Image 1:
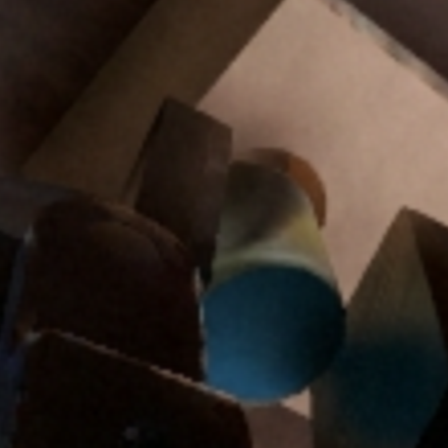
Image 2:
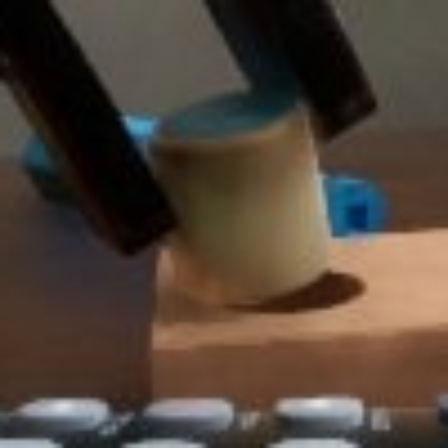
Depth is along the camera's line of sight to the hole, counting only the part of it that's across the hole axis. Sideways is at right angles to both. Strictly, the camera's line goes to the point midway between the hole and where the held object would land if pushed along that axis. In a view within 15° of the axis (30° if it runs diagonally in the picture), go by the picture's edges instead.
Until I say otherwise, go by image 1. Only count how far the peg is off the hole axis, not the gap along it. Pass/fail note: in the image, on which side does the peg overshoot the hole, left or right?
Left
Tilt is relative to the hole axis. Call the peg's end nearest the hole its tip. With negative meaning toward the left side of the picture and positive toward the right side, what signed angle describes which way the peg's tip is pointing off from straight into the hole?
+11°
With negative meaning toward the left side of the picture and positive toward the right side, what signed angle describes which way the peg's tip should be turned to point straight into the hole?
-11°
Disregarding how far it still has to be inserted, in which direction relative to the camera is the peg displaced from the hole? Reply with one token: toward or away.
toward
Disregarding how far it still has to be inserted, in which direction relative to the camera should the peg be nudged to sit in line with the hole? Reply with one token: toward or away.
away
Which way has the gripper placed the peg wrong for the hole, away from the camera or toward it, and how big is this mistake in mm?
Toward the camera, 2.7 mm.
